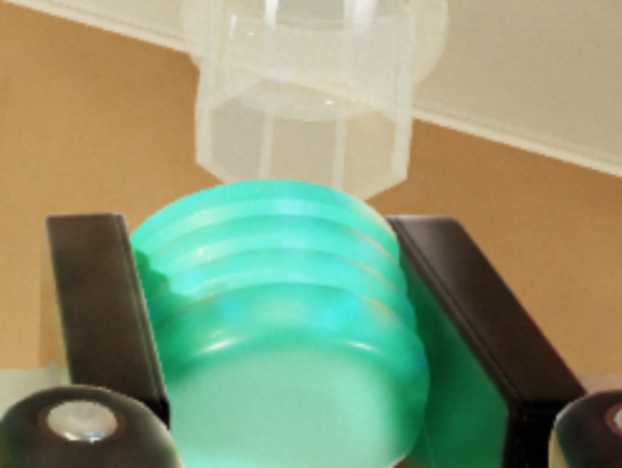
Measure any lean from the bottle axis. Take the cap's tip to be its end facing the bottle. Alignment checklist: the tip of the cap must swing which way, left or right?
right
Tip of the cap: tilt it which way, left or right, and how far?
12° to the right
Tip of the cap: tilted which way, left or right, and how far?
12° to the left
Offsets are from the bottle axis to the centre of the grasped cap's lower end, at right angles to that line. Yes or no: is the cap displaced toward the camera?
No
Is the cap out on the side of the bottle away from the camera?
Yes
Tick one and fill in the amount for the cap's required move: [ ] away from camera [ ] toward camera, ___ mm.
Toward camera, 4.1 mm
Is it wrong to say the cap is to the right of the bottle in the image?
Yes
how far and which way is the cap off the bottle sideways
3.2 mm left
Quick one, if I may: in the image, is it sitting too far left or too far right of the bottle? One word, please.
left
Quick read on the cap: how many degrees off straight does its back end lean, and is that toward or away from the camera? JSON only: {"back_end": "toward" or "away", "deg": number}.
{"back_end": "toward", "deg": 2}
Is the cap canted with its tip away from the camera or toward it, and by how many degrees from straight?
Tip away from the camera, 2°
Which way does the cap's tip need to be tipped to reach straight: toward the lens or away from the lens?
Toward the lens, by 2°.
